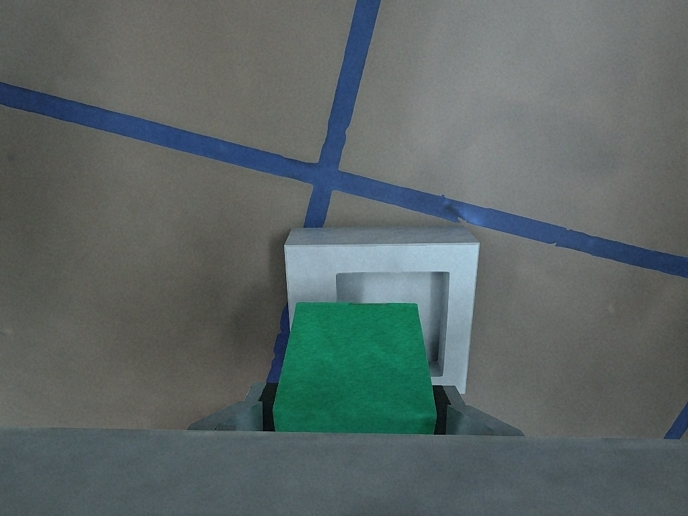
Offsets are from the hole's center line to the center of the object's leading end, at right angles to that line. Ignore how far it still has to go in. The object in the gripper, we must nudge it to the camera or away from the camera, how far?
Away from the camera, 5.2 mm.

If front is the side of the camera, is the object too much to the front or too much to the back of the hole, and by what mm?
Too much to the front, 5.2 mm.

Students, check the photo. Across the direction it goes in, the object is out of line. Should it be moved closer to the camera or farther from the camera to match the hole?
Farther

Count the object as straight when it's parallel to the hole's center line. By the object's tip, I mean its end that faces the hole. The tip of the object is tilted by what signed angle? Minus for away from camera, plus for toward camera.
+11°

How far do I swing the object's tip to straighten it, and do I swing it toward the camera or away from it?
11°, away from the camera

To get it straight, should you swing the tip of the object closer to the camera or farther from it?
farther

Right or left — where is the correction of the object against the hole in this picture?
Right

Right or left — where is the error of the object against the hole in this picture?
Left

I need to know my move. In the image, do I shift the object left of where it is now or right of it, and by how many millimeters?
Right of it, 16.7 mm
